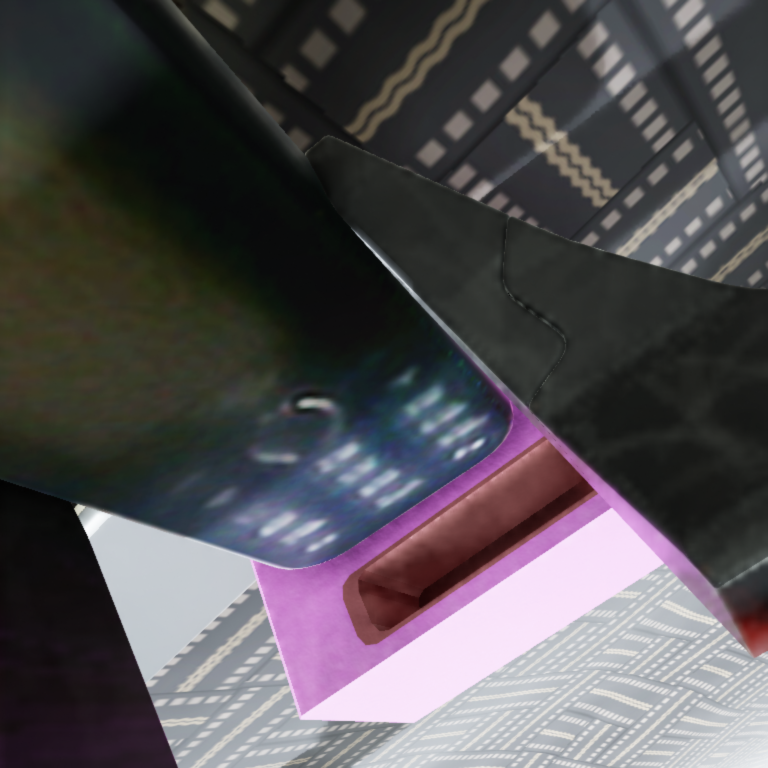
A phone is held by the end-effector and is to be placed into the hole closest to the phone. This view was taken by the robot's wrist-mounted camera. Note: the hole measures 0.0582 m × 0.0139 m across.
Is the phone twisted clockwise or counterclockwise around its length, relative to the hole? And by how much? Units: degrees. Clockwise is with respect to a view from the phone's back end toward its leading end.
Clockwise, 1 deg
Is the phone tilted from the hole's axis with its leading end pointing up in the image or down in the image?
Down
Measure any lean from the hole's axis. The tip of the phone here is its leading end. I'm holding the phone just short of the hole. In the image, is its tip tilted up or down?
Down
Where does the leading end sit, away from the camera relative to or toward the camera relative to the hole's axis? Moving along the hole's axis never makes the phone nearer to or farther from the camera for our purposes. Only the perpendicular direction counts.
Away
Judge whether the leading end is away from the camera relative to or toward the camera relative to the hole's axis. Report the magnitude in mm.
Away, 17.4 mm
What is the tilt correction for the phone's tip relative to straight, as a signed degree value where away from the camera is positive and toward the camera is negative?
-3°
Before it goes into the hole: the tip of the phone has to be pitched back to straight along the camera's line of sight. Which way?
Toward the lens
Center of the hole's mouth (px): (477, 528)
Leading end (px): (405, 485)
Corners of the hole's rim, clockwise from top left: (353, 577), (580, 415), (621, 471), (377, 637)
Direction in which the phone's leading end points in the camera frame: [0.46, 0.39, 0.80]
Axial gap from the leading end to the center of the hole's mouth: 3.7 mm
